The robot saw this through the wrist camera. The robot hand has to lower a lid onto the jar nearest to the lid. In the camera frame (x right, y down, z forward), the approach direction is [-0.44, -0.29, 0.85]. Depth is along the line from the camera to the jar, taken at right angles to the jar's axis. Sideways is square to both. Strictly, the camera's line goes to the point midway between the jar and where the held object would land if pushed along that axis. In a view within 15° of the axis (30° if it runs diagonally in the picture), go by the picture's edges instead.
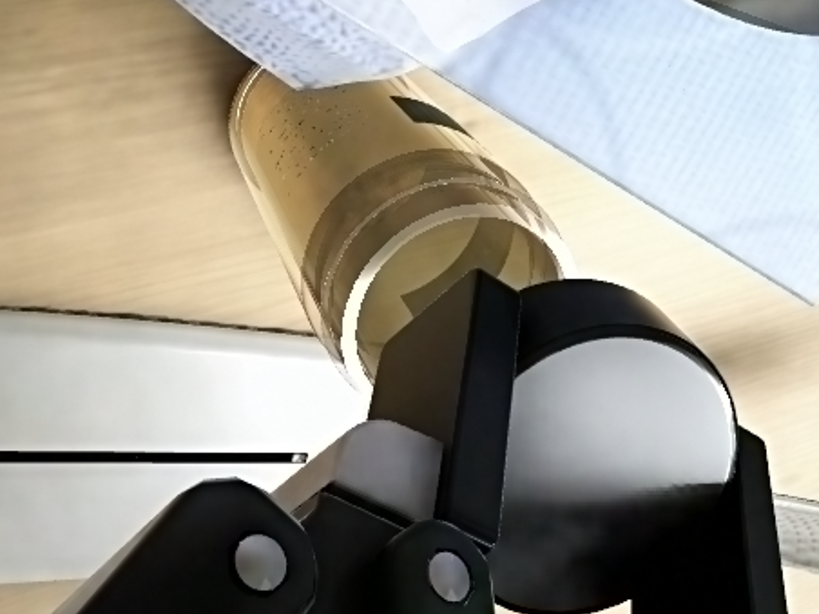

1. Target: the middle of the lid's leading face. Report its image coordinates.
[556, 418]
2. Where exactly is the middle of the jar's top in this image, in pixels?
[466, 320]
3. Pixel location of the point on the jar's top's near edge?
[400, 230]
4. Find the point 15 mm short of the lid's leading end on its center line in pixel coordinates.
[594, 473]
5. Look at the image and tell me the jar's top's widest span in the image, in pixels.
253 px
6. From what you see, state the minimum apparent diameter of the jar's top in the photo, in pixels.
210 px
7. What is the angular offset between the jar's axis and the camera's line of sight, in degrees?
32.0°
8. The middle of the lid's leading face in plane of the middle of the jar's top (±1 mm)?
no
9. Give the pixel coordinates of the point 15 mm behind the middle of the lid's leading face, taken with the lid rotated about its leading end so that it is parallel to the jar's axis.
[601, 477]
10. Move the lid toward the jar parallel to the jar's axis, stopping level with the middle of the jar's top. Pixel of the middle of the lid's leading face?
[514, 360]
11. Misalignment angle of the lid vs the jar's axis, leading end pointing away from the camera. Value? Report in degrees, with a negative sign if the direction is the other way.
4.5
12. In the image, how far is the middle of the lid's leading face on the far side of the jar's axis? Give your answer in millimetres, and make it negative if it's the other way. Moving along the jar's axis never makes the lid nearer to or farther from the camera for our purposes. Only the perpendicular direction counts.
10.9
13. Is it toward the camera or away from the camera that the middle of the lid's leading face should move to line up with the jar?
toward
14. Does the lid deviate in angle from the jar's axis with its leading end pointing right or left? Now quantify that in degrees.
right, 1.1°
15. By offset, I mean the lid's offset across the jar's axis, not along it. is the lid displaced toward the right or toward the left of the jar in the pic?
toward the right
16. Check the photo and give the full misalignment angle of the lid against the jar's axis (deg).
4.6°
